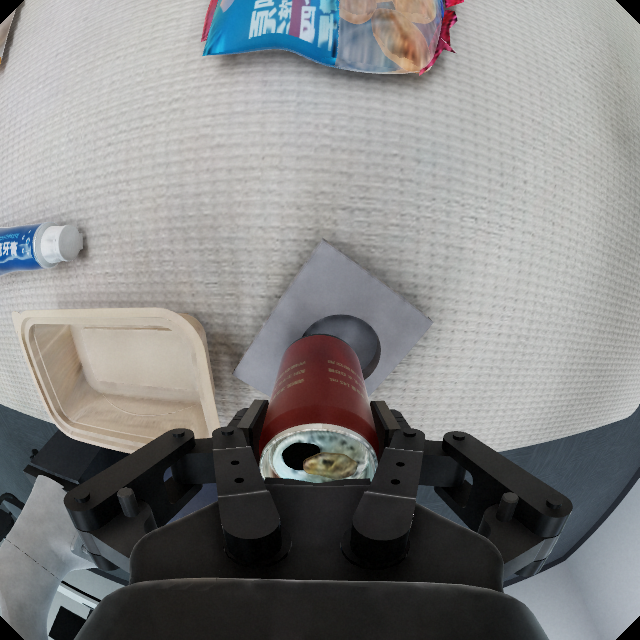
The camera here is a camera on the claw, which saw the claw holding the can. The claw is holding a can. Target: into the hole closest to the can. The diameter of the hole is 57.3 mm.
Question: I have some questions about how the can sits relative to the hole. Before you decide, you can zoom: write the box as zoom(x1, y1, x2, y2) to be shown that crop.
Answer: zoom(220, 230, 460, 470)
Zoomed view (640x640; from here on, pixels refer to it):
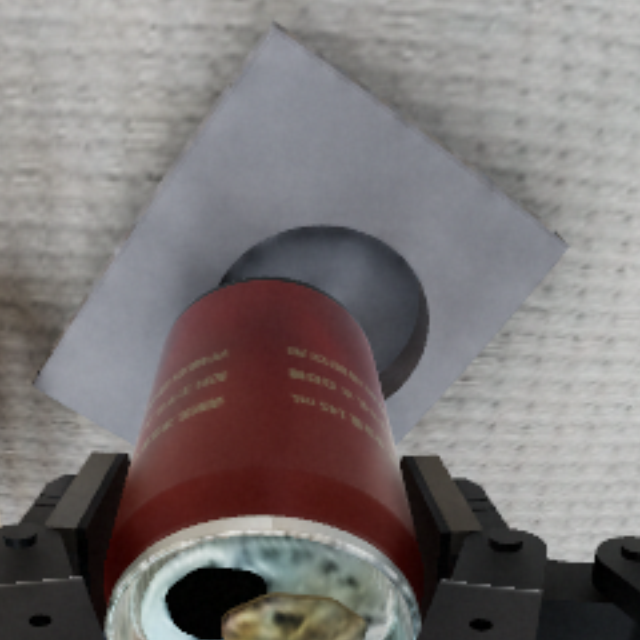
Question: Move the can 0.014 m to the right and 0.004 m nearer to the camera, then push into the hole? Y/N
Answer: Yes. It's already straight, so go ahead.
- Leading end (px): (266, 374)
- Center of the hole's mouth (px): (319, 330)
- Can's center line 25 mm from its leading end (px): (265, 429)
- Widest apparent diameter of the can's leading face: 213 px
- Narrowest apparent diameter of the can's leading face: 186 px
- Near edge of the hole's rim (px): (312, 225)
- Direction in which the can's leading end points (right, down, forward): [0.01, -0.33, 0.94]
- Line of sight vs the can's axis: 29°
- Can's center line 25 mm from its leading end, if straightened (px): (267, 432)
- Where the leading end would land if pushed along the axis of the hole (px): (265, 347)
